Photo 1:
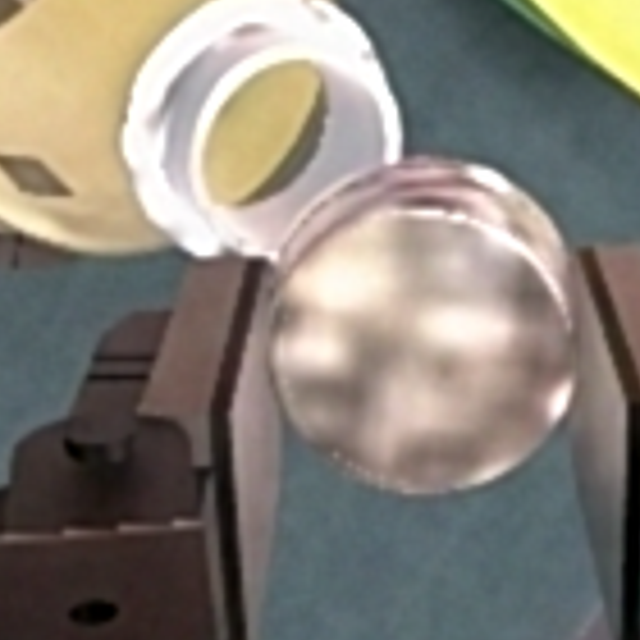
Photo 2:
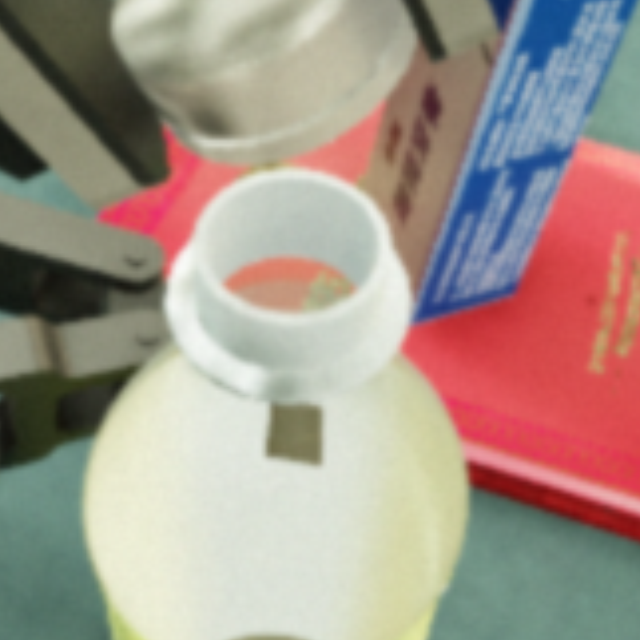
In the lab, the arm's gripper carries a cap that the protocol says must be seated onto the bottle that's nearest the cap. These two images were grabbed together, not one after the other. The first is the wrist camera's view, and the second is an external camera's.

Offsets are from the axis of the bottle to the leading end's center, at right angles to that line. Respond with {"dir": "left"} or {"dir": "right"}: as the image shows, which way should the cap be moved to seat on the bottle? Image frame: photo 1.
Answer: {"dir": "right"}
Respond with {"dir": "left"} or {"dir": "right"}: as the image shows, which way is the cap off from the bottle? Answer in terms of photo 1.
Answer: {"dir": "left"}
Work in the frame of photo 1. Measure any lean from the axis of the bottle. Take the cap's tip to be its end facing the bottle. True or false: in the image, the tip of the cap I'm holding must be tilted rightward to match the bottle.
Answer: False
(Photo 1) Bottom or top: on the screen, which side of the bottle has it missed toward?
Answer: bottom
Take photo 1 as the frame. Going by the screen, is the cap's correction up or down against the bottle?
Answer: The correction is up on the screen.
